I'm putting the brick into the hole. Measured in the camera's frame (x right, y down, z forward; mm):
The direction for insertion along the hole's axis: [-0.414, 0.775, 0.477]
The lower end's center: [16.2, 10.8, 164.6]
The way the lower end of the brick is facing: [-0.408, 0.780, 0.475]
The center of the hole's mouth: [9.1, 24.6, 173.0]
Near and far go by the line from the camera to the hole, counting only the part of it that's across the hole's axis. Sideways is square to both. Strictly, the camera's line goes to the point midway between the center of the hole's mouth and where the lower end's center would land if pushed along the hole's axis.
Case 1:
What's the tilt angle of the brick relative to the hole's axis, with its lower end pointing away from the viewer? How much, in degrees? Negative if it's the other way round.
0

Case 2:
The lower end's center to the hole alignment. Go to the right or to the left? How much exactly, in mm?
right, 0.2 mm

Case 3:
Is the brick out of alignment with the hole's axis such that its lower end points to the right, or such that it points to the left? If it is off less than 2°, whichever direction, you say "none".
none
